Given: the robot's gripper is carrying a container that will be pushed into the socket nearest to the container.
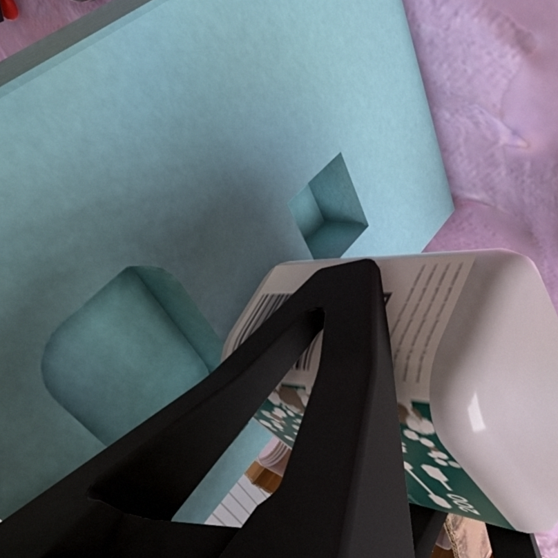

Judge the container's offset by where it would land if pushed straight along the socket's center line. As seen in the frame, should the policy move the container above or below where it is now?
Below
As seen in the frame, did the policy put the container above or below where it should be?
Above
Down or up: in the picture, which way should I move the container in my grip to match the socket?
down
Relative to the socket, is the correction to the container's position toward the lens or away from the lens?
Toward the lens
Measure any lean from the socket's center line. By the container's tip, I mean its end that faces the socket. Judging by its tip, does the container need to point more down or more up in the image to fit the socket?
up
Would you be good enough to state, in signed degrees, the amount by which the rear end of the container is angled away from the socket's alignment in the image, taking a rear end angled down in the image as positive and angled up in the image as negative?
-8°
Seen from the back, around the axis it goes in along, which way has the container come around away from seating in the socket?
Counterclockwise
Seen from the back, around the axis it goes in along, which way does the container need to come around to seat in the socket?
Clockwise
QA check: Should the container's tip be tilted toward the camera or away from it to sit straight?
The tip should be tilted 5° toward the camera.
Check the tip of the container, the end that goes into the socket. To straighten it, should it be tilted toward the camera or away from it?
Toward the camera
